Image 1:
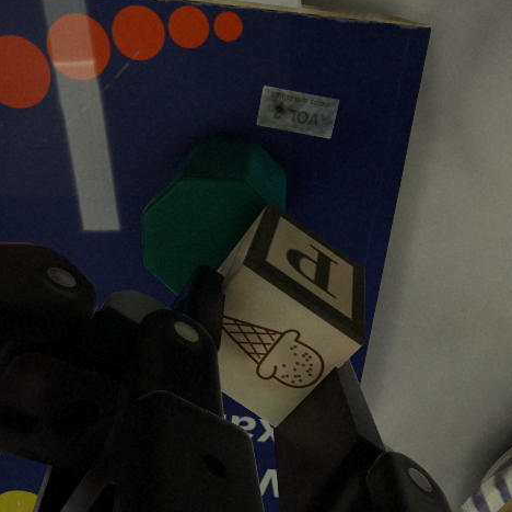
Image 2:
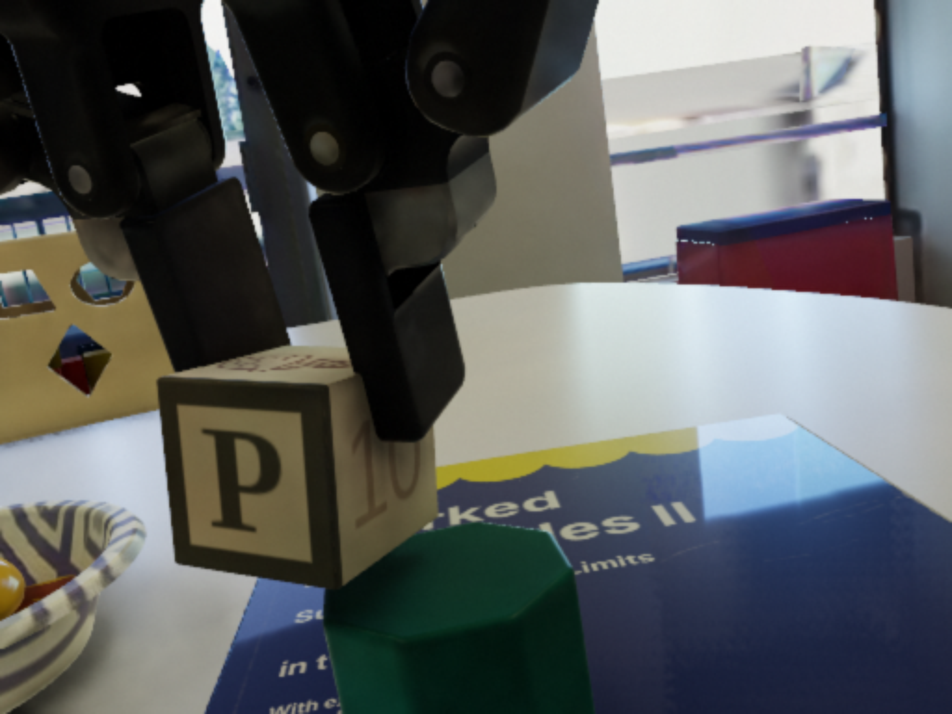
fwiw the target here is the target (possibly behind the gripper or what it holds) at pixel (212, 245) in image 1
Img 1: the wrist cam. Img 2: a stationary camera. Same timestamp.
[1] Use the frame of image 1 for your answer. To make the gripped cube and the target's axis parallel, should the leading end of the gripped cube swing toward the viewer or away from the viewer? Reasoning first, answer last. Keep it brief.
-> Leading end at [282, 276]
20 mm back along its center line: [270, 324]
If it were straight, that would be at [280, 323]
The difference has a component of 3.6 px away from the viewer
At about 3.9 px/mm, that's 3.6 / 3.9 = 0.9 mm
Its rear end leans asin(0.9 / 20) = 3° that way, so its leading end points toward the viewer
Final answer: Away

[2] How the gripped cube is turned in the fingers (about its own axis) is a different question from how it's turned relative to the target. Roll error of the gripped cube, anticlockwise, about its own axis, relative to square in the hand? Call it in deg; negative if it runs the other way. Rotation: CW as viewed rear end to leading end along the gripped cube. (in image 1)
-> 0

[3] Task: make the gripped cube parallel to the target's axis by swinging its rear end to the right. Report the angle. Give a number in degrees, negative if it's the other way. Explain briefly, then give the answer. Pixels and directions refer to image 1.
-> Leading end at [282, 276]
20 mm back along its center line: [270, 324]
If it were straight, that would be at [280, 323]
The difference has a component of 9.7 px to the left
At about 4.53 px/mm, that's 9.7 / 4.53 = 2.1 mm
Its rear end leans asin(2.1 / 20) = 6° that way, so its leading end points to the right
Final answer: 6

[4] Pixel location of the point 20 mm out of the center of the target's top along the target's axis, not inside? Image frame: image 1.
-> [199, 284]

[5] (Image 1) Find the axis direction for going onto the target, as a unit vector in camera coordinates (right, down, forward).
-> [0.06, -0.30, 0.95]

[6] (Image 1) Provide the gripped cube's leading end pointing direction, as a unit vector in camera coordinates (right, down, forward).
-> [0.18, -0.33, 0.93]

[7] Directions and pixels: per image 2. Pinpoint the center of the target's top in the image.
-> [444, 571]

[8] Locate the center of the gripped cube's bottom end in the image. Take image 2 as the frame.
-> [313, 540]

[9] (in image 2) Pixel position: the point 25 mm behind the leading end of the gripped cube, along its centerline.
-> [302, 385]

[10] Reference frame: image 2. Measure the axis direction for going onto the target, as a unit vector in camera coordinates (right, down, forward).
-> [0.15, 0.97, 0.21]

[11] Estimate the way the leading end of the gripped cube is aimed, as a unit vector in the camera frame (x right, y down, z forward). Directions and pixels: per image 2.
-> [0.04, 0.99, 0.16]

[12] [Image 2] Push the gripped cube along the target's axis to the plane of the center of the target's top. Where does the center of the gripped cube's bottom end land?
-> [322, 585]

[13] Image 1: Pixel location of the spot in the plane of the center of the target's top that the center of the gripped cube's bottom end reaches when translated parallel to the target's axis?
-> [283, 262]
